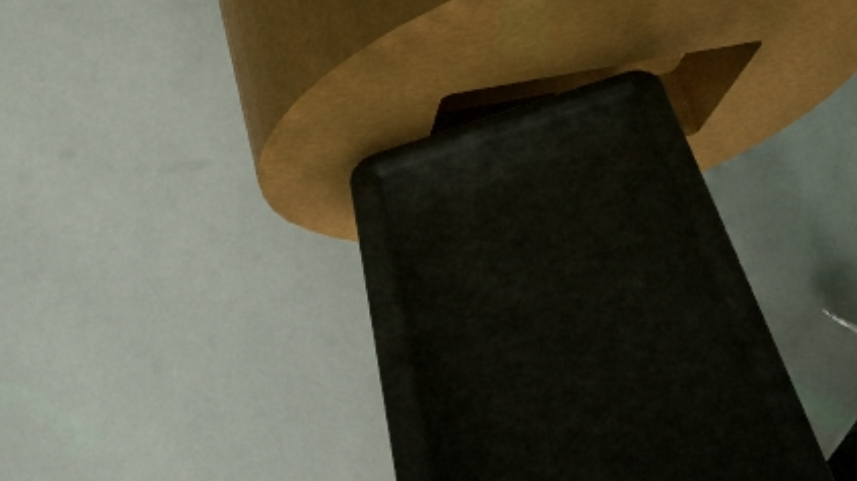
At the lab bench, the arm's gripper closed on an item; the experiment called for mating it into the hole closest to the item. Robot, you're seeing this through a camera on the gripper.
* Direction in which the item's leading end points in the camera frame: [-0.19, -0.67, 0.72]
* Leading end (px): (522, 177)

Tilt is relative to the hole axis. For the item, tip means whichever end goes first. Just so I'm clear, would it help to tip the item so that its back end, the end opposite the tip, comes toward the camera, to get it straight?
No
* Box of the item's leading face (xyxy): [354, 61, 675, 280]
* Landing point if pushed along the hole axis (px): (510, 138)

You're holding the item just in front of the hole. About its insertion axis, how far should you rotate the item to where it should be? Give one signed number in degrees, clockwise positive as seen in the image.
+19°

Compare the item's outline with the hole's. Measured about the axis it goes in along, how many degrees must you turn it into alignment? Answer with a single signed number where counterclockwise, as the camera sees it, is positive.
-19 degrees

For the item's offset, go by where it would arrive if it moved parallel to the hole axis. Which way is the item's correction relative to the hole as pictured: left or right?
Right

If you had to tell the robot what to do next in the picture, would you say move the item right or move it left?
I'd say move it right.
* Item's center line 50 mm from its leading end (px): (600, 446)
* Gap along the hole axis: 6.9 mm
